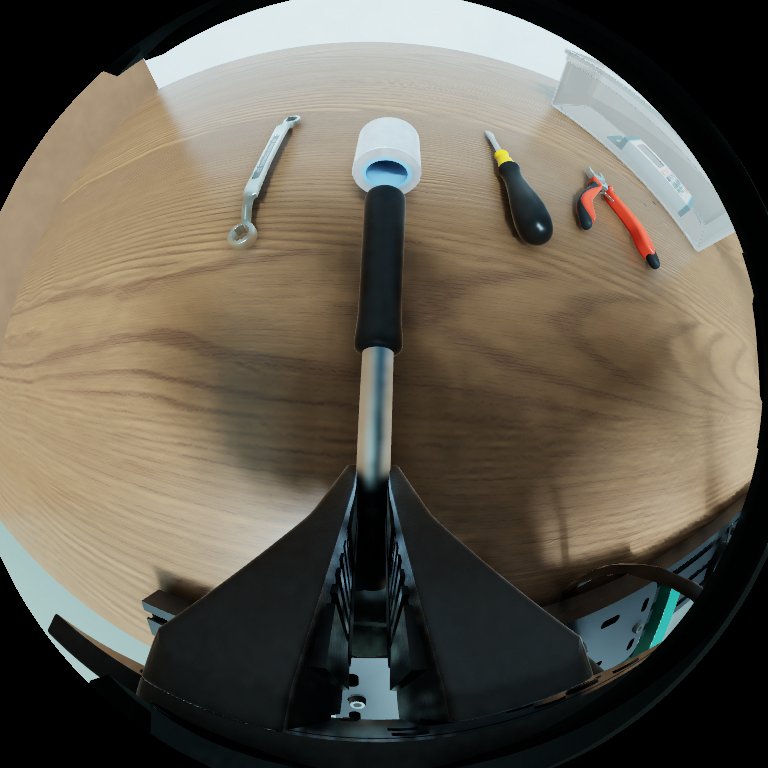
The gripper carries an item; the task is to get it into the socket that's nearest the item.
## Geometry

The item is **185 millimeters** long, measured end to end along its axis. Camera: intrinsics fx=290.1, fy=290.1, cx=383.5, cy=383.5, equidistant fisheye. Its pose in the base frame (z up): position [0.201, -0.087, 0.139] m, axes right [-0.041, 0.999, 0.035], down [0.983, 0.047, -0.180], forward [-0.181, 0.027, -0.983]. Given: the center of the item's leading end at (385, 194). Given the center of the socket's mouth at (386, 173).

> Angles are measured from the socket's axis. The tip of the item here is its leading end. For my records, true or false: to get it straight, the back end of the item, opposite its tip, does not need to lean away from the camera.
False

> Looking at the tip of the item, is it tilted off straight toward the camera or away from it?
Away

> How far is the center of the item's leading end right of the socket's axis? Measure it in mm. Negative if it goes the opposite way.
0.2

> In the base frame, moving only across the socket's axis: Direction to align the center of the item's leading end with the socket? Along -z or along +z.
+z

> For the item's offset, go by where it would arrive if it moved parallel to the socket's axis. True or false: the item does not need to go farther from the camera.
True

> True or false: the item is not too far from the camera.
False

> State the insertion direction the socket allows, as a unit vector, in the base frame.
[-1.00, 0.00, 0.00]

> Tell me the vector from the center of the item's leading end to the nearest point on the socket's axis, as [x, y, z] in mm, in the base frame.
[0.0, -0.2, 1.1]
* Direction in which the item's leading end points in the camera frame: [0.04, -0.96, 0.28]

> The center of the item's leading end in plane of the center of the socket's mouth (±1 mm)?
No
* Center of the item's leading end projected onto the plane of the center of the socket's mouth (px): (386, 175)
